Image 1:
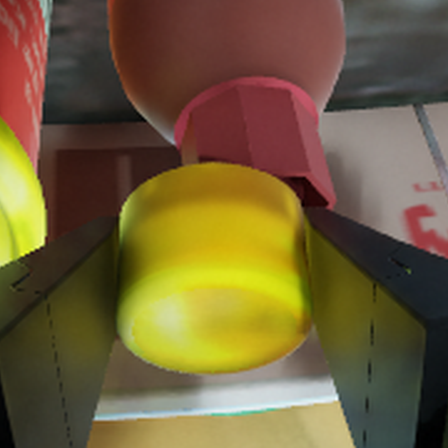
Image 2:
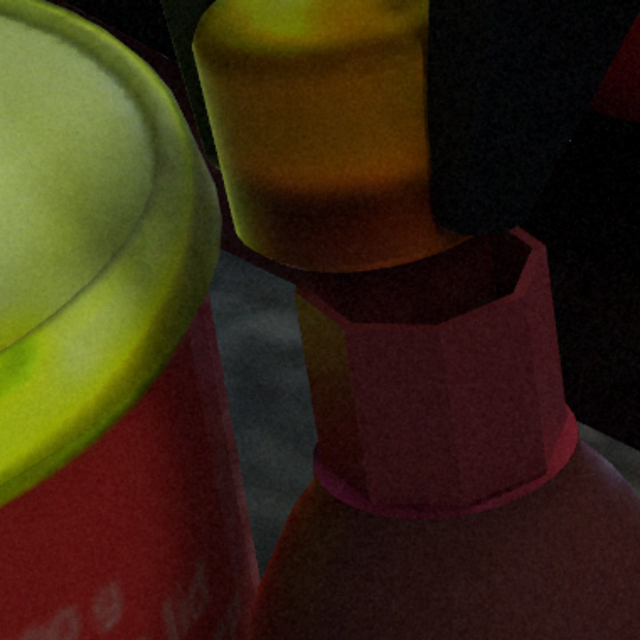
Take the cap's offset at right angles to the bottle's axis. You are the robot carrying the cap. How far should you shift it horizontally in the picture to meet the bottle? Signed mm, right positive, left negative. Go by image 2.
+3.2 mm
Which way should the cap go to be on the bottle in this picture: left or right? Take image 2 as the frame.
right
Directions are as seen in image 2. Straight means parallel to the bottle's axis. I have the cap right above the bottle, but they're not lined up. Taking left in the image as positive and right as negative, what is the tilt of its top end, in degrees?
3.6°
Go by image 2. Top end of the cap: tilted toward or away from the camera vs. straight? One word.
away
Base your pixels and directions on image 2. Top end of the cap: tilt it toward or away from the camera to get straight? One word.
toward
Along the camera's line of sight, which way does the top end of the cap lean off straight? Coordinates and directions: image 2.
Away from the camera
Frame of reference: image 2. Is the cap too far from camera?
Yes
